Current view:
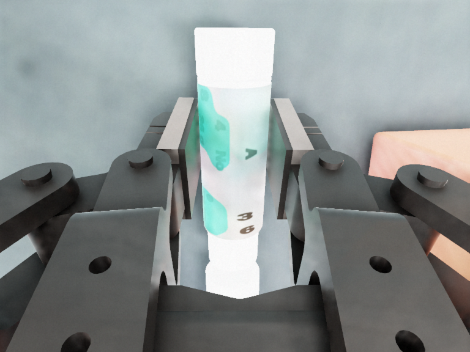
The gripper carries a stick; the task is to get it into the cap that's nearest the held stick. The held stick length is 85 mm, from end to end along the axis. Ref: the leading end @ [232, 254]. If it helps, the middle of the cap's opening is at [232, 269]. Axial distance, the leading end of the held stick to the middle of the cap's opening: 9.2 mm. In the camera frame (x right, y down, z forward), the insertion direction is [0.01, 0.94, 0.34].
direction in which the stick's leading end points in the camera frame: [-0.01, 0.89, 0.45]
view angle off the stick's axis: 48°
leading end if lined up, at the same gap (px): [232, 251]
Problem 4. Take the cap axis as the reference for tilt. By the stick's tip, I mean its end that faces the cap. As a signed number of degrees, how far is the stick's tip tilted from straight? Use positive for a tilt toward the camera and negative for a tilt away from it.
-7°
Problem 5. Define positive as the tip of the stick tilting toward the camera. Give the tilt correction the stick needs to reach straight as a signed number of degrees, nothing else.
7
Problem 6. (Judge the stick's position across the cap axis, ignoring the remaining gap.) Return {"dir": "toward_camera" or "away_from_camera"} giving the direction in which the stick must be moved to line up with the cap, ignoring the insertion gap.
{"dir": "away_from_camera"}
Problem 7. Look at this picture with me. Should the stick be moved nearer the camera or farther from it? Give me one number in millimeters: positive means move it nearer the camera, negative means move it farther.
-2 mm
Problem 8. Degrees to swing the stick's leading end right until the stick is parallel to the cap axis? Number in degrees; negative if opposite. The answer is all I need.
1
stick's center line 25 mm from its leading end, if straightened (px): [232, 199]
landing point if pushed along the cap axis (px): [233, 272]
